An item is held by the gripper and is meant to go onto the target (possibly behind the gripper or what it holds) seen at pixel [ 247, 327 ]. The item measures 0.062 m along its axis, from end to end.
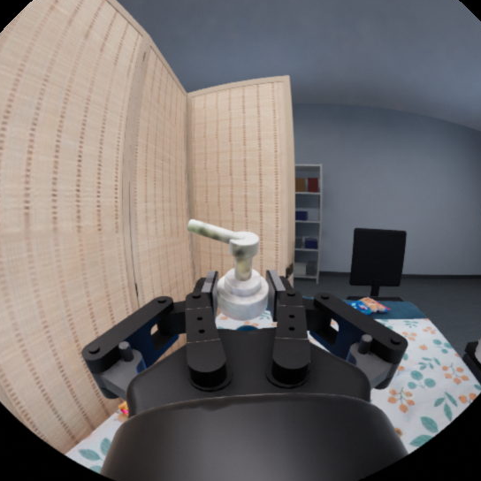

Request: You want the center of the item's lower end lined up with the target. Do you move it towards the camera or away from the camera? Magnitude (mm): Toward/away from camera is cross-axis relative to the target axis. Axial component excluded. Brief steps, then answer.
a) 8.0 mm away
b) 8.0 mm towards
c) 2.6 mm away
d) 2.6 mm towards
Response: Lower end at (242, 303), target at (247, 327)
Gap along the axis ≈ 19.4 mm
Pushed straight on, it lands at (242, 326)
Its miss has a component of 1.7 px away from the camera
Scale that way ≈ 0.65 px/mm
Offset = 1.7 / 0.65 = 2.6 mm
Answer: d
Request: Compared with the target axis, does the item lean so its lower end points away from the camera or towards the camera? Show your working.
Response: If it were straight, the item would be seen about 66° from end-on
It's seen about 46° from end-on
Its back end leans 66 - 46 = 20° towards the camera, so its lower end points away from the camera
Answer: Away
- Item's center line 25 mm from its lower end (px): (243, 275)
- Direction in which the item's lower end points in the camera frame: [-0.03, 0.88, 0.48]
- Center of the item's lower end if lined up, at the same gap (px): (248, 304)
